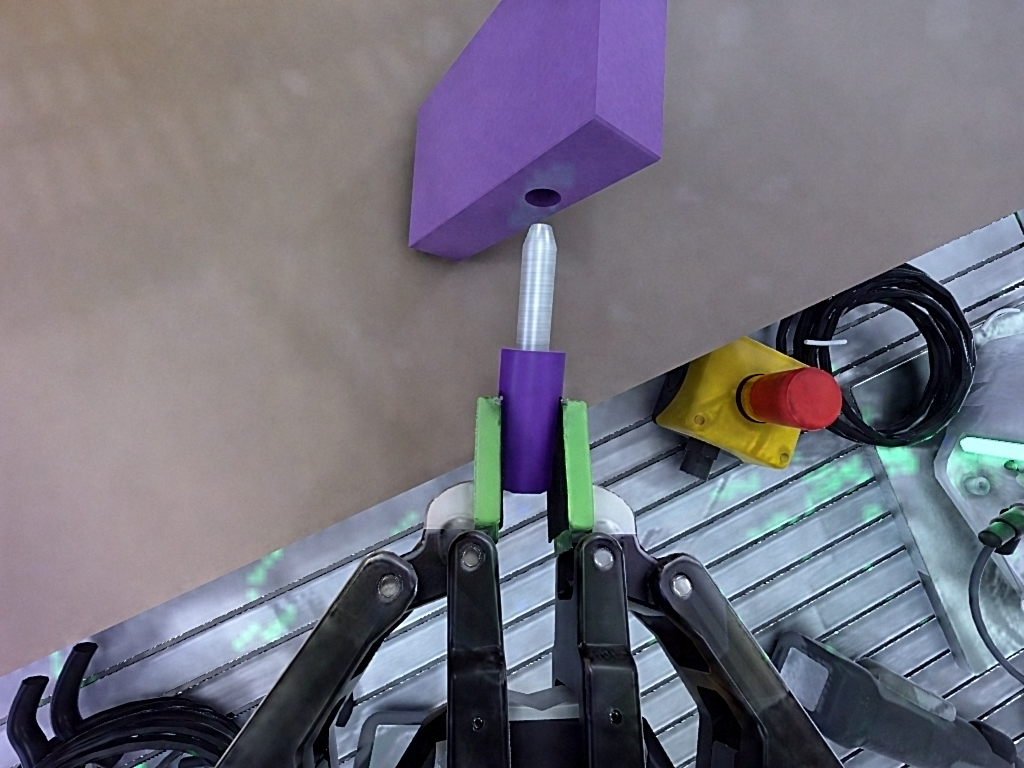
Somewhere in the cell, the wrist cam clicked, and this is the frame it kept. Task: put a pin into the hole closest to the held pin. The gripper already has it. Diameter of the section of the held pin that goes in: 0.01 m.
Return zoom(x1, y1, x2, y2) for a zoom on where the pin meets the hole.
zoom(460, 130, 670, 340)
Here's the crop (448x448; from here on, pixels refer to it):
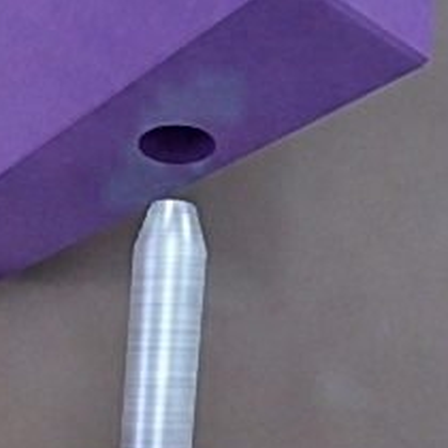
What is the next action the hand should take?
Tilt the pin's tail end 10° towards the camera, pivoting on its leading end. Move the pin 2.5 mm away from the camera. Then slide it straight in.
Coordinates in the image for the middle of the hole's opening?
[176, 145]
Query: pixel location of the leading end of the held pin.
[173, 205]
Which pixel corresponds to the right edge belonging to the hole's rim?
[216, 146]
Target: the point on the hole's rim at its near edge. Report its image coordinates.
[177, 124]
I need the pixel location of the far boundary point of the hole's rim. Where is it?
[175, 164]
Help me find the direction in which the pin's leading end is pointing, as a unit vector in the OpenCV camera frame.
[0.07, -0.99, -0.11]
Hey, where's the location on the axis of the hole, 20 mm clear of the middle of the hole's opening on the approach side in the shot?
[169, 284]
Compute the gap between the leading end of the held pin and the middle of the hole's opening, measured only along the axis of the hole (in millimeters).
9.7
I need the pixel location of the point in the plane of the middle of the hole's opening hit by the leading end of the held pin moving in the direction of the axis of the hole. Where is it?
[176, 136]
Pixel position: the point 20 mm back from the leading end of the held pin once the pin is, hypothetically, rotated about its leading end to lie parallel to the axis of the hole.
[165, 348]
